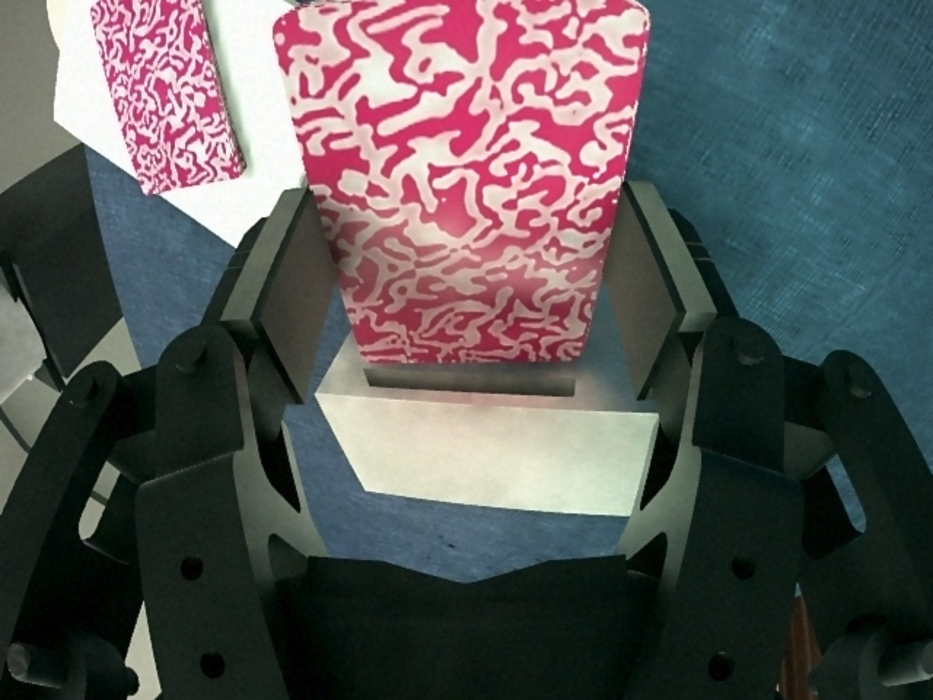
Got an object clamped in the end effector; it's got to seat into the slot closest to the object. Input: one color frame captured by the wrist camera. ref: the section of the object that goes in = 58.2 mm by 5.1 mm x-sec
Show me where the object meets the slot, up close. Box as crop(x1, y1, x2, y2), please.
crop(110, 0, 640, 530)
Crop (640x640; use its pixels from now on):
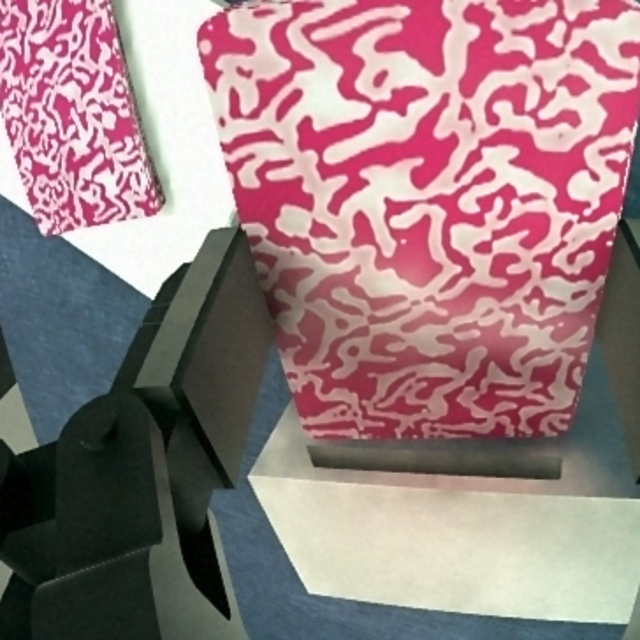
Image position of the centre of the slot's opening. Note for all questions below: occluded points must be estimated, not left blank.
(423, 462)
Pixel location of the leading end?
(436, 431)
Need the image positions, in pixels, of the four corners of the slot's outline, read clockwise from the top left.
(305, 445), (562, 457), (561, 481), (295, 466)
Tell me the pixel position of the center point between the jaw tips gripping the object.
(432, 270)
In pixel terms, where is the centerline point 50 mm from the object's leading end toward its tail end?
(431, 233)
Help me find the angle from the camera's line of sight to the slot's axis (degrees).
46°
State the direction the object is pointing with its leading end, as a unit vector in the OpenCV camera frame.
[0.03, 0.62, 0.78]
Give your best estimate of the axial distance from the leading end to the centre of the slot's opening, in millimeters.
4.6 mm
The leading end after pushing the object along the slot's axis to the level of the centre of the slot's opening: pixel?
(439, 447)
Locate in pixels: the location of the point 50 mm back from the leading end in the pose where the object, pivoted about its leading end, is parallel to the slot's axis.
(399, 212)
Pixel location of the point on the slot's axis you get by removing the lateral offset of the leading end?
(420, 447)
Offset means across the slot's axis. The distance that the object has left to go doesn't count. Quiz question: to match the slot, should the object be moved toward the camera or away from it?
Toward it
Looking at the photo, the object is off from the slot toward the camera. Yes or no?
No
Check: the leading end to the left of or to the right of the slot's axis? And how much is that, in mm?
Right, 4.1 mm
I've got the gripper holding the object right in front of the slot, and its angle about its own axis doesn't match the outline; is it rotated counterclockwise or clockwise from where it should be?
It's rotated 10° counterclockwise from where it should be.
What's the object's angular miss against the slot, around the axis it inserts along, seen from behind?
10 degrees counterclockwise
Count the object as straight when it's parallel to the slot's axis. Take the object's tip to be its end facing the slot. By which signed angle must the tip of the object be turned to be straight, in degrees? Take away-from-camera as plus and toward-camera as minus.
-11°
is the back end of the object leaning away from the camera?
no
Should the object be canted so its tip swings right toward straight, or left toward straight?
Right
